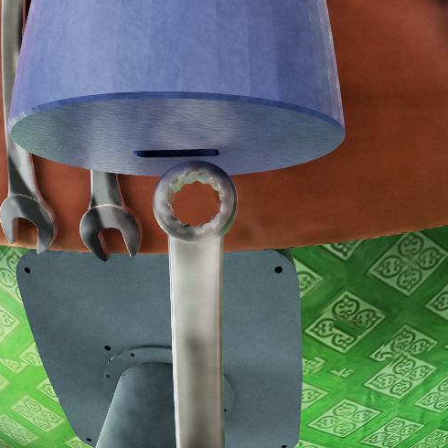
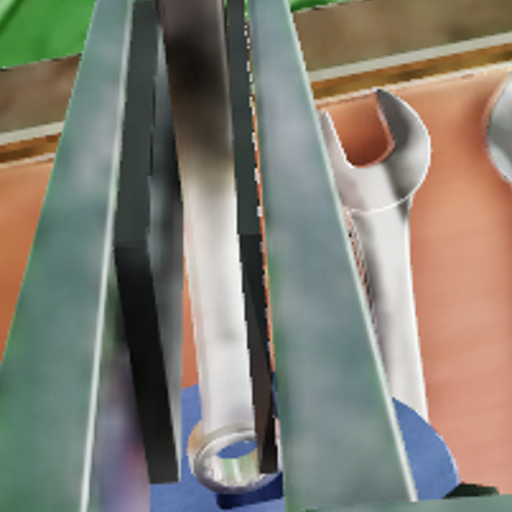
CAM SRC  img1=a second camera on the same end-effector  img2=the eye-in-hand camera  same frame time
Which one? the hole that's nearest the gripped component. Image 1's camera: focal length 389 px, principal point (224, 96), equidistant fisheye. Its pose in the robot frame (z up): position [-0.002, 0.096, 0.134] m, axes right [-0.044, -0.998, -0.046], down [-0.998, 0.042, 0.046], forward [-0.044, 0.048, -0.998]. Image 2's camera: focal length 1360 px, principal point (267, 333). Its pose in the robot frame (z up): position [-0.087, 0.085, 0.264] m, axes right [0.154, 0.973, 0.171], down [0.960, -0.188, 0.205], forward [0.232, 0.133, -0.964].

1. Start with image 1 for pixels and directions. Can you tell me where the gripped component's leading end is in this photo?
(195, 162)
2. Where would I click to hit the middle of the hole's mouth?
(176, 153)
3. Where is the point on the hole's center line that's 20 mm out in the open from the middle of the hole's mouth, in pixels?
(176, 263)
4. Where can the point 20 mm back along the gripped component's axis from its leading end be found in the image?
(196, 273)
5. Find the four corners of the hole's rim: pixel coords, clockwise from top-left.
(130, 150), (217, 148), (220, 155), (139, 157)
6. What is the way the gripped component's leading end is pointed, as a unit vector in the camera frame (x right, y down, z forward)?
[-0.03, -0.89, 0.46]
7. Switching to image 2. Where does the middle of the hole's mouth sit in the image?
(264, 487)
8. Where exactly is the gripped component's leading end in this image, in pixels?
(241, 482)
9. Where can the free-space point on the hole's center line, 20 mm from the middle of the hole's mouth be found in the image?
(254, 386)
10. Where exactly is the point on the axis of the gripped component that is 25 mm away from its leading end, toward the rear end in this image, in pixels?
(227, 368)
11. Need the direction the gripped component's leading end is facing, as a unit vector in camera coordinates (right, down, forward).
[0.06, 0.73, 0.68]
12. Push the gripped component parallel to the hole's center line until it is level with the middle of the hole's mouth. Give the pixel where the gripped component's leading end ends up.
(242, 490)
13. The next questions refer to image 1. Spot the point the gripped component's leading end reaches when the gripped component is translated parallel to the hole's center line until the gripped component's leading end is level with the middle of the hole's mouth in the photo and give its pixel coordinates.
(195, 153)
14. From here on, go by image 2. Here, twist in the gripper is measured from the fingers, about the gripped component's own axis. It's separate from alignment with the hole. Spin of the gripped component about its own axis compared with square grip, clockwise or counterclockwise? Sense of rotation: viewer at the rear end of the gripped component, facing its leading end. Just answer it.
Counterclockwise
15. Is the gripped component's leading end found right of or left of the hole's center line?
Left
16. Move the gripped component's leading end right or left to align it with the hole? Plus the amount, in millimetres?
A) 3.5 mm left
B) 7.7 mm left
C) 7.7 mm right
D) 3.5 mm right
D
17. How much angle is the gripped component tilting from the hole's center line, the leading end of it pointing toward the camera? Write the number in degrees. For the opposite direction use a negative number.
-7.3
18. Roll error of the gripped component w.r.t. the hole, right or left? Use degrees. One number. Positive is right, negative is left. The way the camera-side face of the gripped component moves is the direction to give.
-1.6
